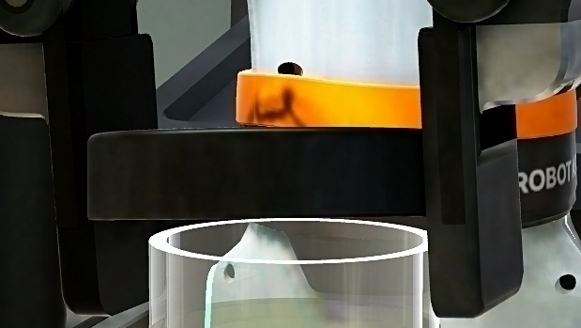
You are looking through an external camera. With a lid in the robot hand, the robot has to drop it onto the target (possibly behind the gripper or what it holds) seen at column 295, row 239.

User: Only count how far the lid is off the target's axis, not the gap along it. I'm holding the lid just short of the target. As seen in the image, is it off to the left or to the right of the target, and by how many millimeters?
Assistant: To the left, 2.9 mm
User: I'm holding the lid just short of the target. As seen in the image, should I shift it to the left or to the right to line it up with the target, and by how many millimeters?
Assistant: To the right, 2.9 mm
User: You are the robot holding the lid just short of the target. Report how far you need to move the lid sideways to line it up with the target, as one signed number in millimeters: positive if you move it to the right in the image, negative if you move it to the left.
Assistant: +2.9 mm
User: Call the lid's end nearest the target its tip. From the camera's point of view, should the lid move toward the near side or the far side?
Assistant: Toward the far side.
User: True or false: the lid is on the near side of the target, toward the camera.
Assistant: True
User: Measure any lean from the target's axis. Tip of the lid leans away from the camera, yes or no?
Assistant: No
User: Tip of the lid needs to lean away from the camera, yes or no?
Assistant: Yes
